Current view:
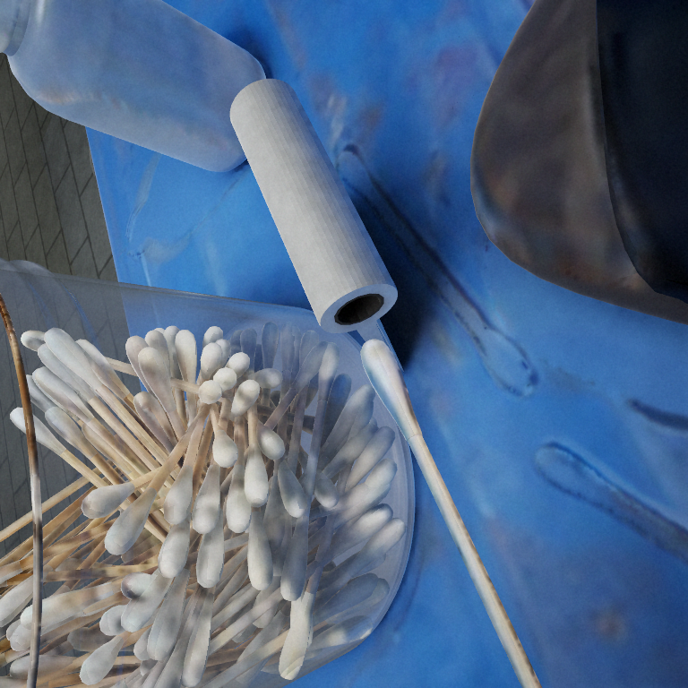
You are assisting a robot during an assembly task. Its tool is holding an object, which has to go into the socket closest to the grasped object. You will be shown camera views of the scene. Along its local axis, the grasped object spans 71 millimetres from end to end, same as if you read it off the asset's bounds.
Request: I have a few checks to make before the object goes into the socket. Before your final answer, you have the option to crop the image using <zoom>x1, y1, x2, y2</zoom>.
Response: <zoom>240, 200, 610, 570</zoom>
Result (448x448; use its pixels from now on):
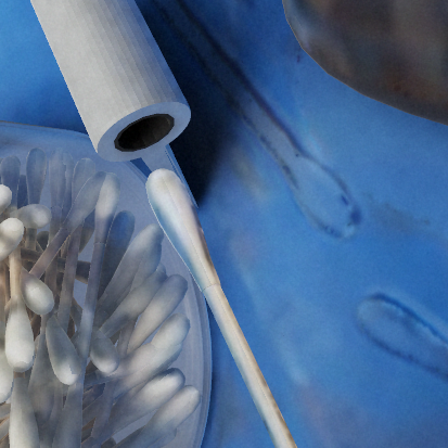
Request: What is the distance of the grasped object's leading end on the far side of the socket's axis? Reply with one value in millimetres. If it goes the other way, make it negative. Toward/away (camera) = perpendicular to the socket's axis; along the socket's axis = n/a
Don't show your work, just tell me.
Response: -4.6
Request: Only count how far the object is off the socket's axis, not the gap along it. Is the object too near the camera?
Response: Yes
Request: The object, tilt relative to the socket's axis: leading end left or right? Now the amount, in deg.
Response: 0°
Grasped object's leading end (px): (156, 172)
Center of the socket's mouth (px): (144, 133)
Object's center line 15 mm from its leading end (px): (211, 288)
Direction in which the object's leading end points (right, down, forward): [-0.37, -0.83, 0.41]
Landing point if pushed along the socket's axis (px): (132, 120)
